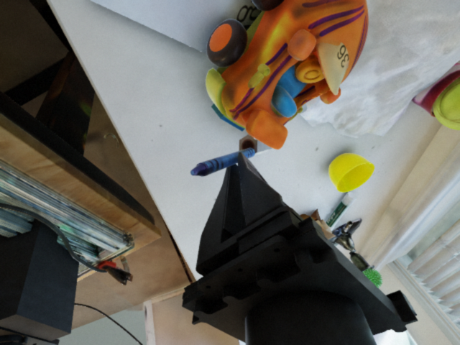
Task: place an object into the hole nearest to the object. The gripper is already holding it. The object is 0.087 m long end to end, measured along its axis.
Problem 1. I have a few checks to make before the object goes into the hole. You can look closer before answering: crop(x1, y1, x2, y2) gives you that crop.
crop(200, 100, 300, 200)
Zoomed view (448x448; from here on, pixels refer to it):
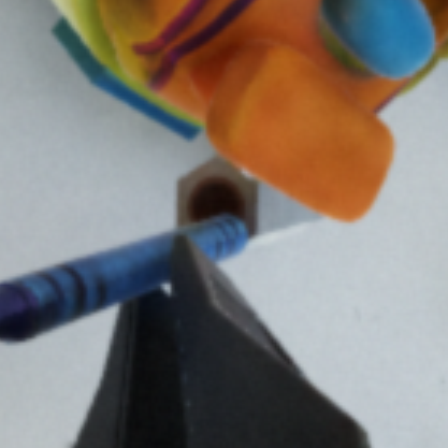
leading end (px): [227, 236]
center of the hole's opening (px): [215, 207]
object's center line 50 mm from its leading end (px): [107, 278]
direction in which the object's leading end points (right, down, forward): [0.45, -0.20, 0.87]
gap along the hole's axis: 2.1 mm
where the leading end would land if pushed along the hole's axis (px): [231, 235]
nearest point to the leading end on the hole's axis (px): [211, 208]

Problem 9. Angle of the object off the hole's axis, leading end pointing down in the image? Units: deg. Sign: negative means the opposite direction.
-2

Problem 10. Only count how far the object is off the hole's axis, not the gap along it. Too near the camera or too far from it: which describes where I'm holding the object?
Too near the camera.

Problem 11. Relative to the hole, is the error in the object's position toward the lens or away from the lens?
Toward the lens
